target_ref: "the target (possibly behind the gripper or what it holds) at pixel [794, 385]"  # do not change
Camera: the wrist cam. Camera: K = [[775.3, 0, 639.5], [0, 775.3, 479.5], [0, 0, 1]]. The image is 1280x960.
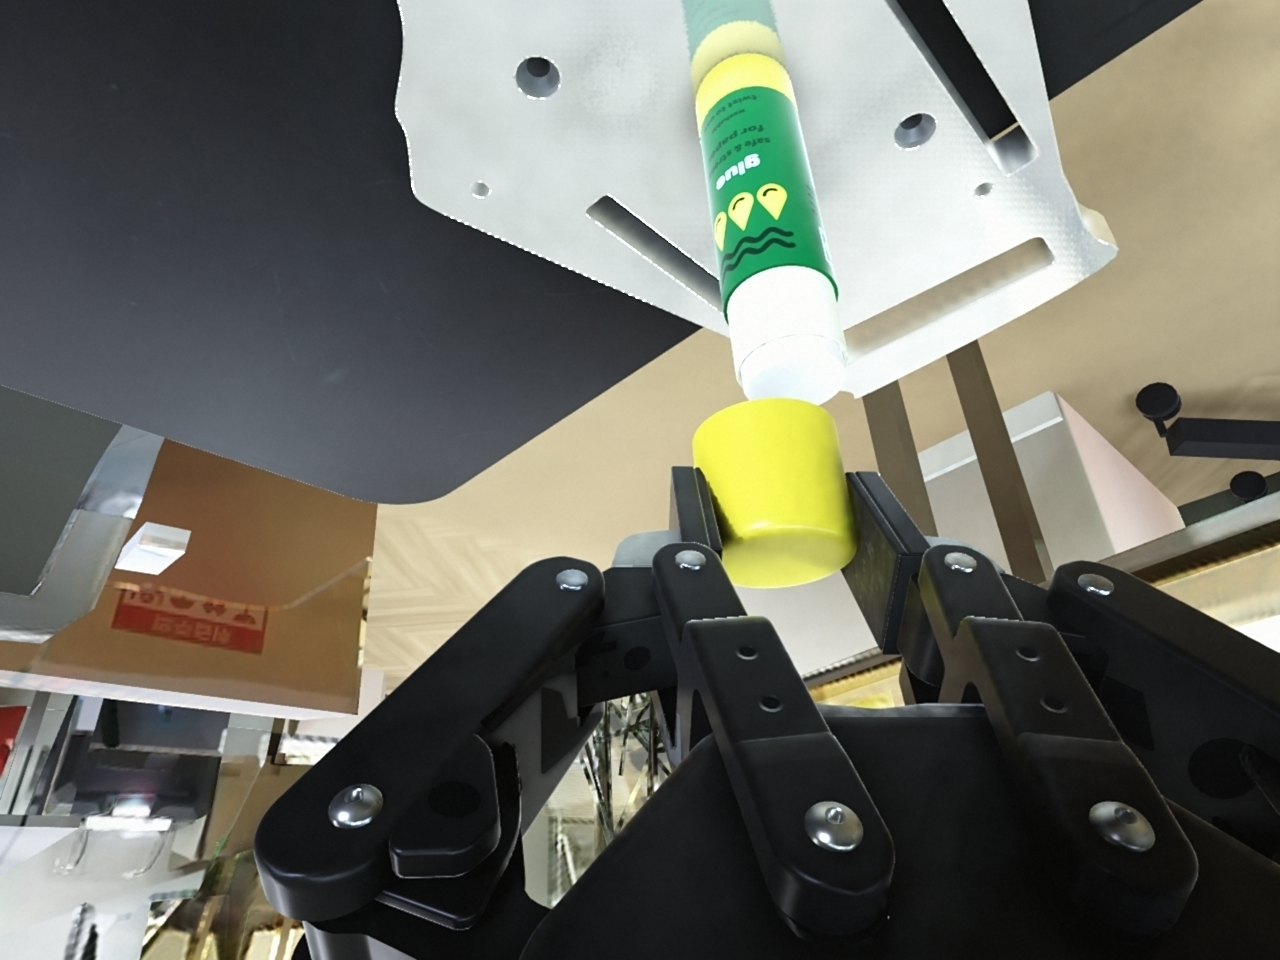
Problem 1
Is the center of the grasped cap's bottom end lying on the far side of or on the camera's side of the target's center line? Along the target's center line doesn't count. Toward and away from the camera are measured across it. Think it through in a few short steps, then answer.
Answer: Leading end at [763, 438], target at [794, 385]
Gap along the axis ≈ 19.6 mm
Pushed straight on, it lands at [752, 366]
Its miss has a component of 25.8 px towards the camera
Scale that way ≈ 2.49 px/mm
Offset = 25.8 / 2.49 = 10.4 mm
Final answer: camera's side
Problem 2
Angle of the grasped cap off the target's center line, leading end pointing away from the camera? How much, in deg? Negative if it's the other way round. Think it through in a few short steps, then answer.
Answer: Leading end at [763, 438]
20 mm back along its center line: [774, 519]
If it were straight, that would be at [775, 520]
The difference has a component of 0.3 px towards the camera
At about 2.1 px/mm, that's 0.3 / 2.1 = 0.1 mm
Its back end leans asin(0.1 / 20) = 0° that way
Final answer: 0
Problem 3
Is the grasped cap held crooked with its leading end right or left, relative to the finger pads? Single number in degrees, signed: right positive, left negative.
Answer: -2
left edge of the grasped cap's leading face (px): [693, 449]
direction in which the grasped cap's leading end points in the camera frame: [-0.04, -0.87, 0.50]
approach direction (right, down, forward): [-0.05, -0.87, 0.49]
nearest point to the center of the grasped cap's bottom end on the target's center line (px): [807, 455]
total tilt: 1 degree
